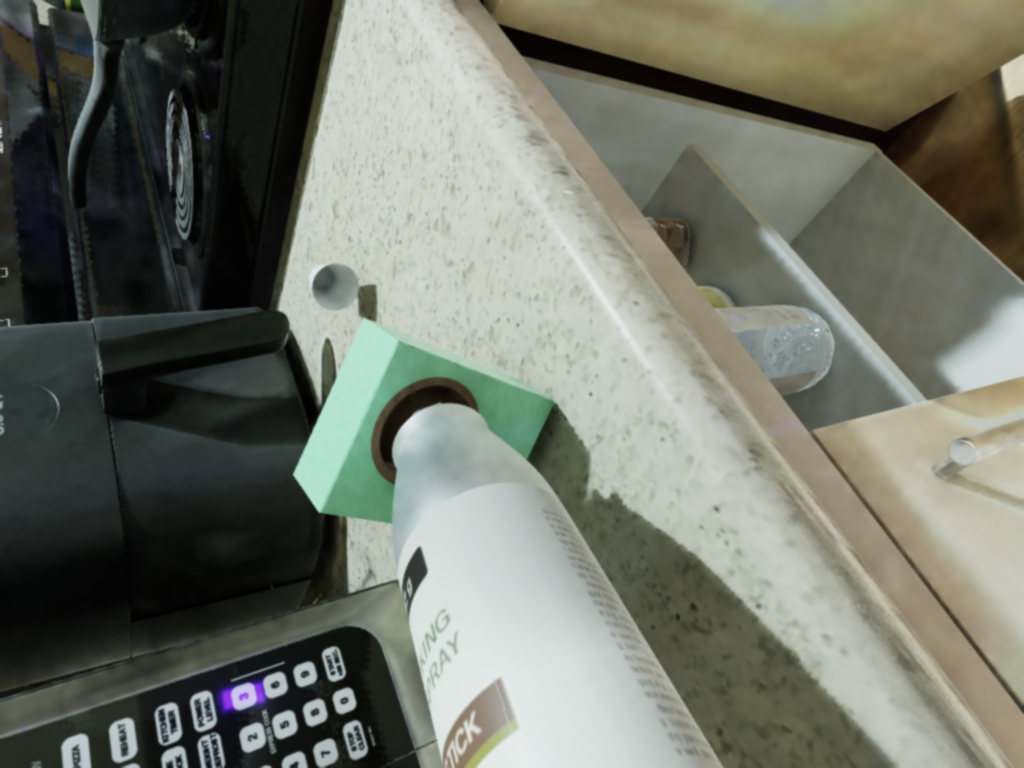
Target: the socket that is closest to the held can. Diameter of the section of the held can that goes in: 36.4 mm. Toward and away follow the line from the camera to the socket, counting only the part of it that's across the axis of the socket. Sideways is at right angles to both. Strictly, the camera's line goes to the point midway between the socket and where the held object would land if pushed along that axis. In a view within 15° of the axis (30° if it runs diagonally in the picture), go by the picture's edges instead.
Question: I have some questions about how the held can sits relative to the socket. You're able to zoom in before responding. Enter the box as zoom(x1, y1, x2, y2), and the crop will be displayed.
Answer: zoom(310, 250, 800, 740)
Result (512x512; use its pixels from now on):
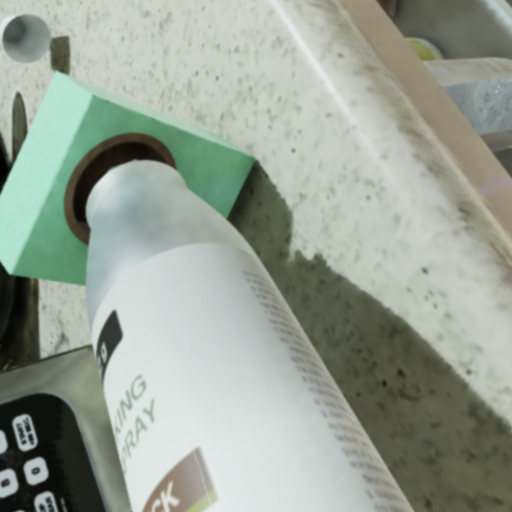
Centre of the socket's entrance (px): (123,192)
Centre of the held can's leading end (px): (130,189)
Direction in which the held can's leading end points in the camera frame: [-0.32, -0.48, 0.82]
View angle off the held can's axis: 36°
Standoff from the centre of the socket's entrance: 9 mm
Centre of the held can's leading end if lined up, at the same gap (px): (134,201)
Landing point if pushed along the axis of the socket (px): (119,180)
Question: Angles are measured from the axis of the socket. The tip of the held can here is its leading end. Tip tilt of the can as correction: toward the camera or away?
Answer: As correction, the tip should be tilted 5° toward the camera.
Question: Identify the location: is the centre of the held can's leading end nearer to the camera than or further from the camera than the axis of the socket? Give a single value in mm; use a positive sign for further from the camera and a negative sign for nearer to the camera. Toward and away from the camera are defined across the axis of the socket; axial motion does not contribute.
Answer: -5
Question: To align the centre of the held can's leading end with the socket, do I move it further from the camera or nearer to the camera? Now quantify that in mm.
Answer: 5 mm further
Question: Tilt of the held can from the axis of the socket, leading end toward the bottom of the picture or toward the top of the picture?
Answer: Up
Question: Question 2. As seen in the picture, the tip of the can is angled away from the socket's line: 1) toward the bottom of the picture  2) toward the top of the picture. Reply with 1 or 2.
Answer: 2
